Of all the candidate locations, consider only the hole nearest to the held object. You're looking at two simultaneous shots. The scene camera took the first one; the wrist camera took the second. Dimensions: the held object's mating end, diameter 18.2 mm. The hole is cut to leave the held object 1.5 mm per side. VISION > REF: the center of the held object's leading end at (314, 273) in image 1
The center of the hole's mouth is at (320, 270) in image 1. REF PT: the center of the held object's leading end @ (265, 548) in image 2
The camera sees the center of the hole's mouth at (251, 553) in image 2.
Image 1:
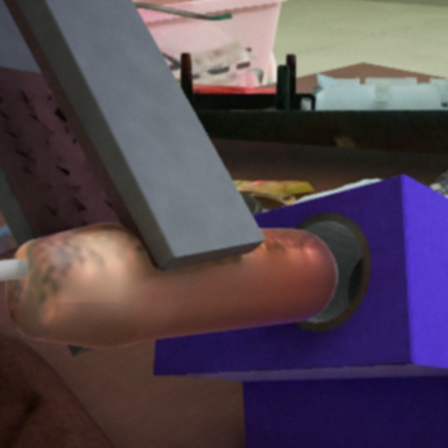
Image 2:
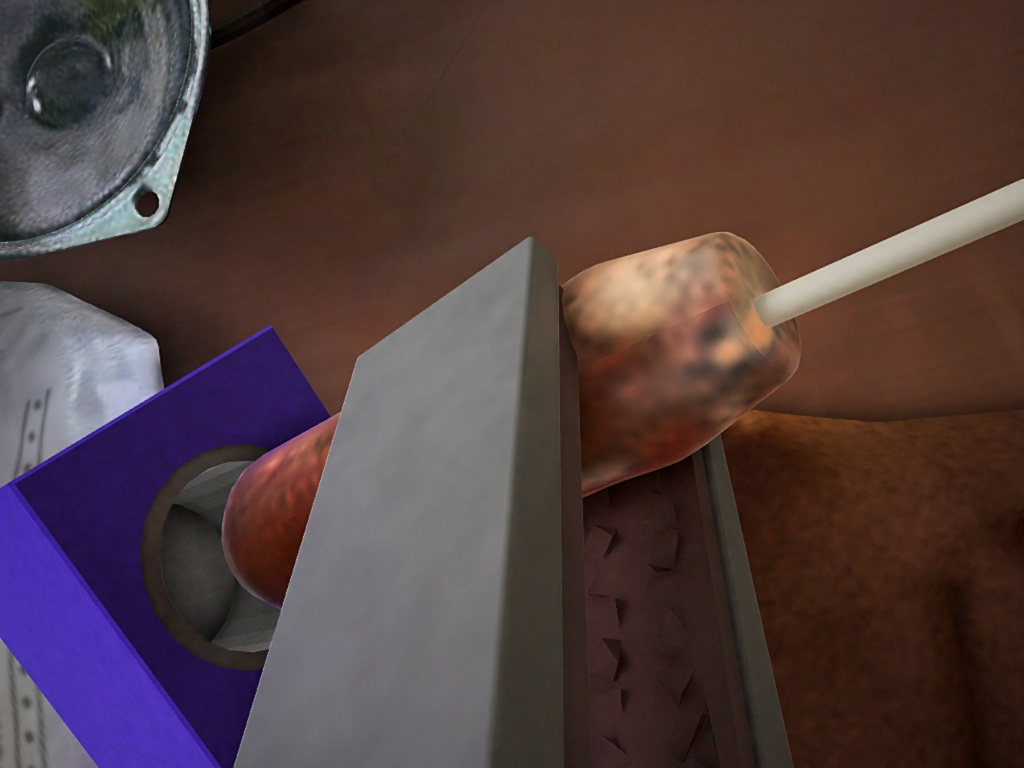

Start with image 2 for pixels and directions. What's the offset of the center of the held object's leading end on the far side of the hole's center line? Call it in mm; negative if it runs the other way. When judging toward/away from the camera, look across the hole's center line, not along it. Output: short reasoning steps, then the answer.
Image 2: leading end at (265, 548), hole at (251, 553)
Image 1: leading end at (314, 273), hole at (320, 270)
Let g be the gap along the axis, d the offset away from image 2's camera, and s the offset downward in image 2
s ≈ -0.1 mm
In image 2 it looks 1.6 mm out along the axis: 0.49 g + 0.87 d = 1.6
In image 1 it looks 1.0 mm out along the axis: 0.64 g + 0.01 d + 0.77 s = 1.0
Solving: g = 1.7 mm, d = 0.9 mm
=> +0.9
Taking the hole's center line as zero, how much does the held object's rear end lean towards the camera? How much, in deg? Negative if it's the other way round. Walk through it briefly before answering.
Leading end at (265, 548)
50 mm back along its center line: (632, 371)
If it were straight, that would be at (589, 448)
The difference has a component of 75.6 px away from the camera
At about 7.82 px/mm, that's 75.6 / 7.82 = 9.7 mm
Its rear end leans asin(9.7 / 50) = 11° that way, so its leading end points towards the camera
=> -11
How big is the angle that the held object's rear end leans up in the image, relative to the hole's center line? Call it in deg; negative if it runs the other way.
+6
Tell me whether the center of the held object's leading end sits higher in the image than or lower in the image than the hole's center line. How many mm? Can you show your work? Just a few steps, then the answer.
Leading end at (265, 548), hole at (251, 553)
Gap along the axis ≈ 1.7 mm
Pushed straight in, it lands at (257, 550)
Its miss has a component of 1.3 px up in the image
Scale that way ≈ 8.92 px/mm
Offset = 1.3 / 8.92 = 0.1 mm
=> Higher, 0.1 mm
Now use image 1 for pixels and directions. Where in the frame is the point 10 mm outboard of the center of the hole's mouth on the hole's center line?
(288, 261)
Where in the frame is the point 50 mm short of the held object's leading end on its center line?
(111, 289)
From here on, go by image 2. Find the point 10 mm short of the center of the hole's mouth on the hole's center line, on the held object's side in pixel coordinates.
(297, 539)
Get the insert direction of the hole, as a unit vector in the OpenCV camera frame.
[-0.67, 0.27, 0.69]
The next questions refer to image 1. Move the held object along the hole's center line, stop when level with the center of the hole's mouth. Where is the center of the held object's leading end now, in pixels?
(319, 274)
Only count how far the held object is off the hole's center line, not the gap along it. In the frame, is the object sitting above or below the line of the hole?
Below
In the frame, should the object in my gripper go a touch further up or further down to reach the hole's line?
up
